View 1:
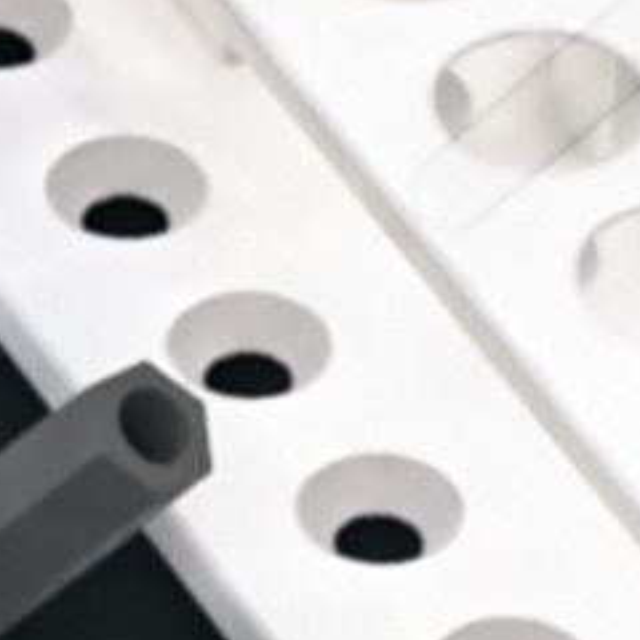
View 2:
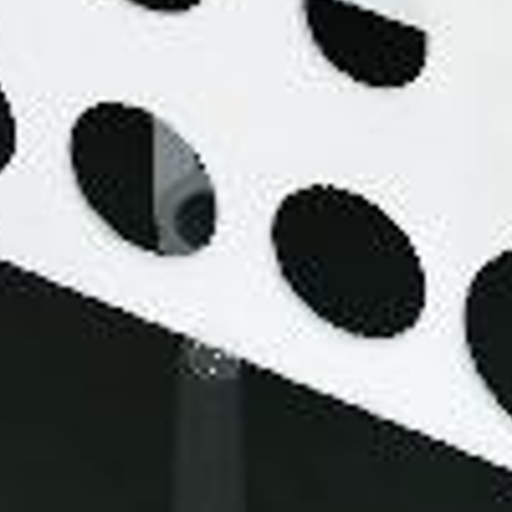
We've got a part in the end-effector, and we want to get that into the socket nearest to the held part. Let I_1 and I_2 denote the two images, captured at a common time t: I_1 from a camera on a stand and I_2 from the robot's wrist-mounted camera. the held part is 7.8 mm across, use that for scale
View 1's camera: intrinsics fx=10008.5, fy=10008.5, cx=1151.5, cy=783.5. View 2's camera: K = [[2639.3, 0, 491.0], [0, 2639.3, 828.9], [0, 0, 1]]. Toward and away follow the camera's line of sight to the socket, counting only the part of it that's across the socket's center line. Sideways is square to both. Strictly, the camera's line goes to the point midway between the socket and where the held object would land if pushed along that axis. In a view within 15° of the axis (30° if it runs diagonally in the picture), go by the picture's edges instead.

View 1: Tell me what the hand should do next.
It's lined up and straight, so push it straight in.
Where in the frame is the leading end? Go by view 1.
(434, 207)
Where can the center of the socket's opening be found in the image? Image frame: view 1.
(154, 426)
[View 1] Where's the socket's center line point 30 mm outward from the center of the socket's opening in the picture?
(316, 302)
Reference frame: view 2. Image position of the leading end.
(209, 349)
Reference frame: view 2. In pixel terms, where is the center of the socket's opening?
(205, 221)
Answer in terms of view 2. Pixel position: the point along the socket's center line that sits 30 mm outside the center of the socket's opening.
(209, 293)
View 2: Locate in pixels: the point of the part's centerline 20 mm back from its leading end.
(209, 412)
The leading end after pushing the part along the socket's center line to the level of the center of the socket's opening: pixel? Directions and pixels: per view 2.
(201, 219)
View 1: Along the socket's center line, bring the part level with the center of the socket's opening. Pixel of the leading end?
(153, 422)
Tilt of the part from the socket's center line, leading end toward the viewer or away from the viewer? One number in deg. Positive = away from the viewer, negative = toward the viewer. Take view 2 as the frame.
-1
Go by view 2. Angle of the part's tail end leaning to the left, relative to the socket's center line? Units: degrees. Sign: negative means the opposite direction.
1
